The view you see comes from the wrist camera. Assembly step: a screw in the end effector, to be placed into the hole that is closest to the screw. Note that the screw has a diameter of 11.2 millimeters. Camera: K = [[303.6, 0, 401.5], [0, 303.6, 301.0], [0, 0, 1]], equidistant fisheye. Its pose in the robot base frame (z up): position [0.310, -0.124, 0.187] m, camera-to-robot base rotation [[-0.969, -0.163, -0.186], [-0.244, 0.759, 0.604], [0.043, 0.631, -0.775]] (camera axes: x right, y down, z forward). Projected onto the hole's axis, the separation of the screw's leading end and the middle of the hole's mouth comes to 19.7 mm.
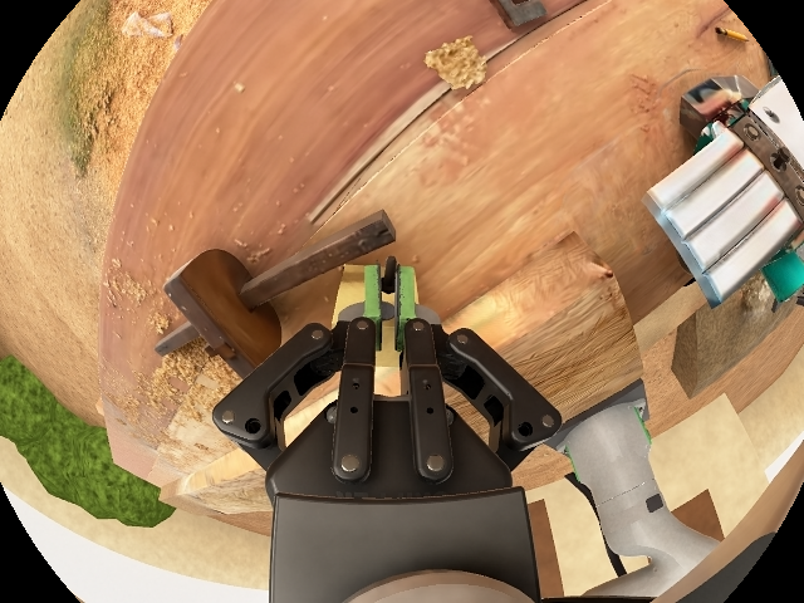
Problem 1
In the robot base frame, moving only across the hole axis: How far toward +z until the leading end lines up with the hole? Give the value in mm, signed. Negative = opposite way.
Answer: -4

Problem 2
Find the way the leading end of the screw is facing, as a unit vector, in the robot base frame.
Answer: [-0.14, 0.98, -0.17]

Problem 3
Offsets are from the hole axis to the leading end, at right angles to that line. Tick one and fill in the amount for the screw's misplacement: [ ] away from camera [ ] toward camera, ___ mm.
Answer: Toward camera, 4 mm

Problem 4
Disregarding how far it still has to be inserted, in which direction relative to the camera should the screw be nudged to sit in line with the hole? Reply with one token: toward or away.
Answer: away

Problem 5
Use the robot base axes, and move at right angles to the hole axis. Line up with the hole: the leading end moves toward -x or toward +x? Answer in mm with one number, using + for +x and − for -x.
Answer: +2

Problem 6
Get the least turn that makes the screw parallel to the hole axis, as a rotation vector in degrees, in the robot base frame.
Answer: [10, 1, -1]
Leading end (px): [388, 289]
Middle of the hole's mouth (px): [381, 310]
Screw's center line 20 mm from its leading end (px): [391, 261]
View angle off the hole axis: 49 degrees
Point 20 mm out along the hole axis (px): [384, 283]
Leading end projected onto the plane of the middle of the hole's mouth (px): [385, 315]
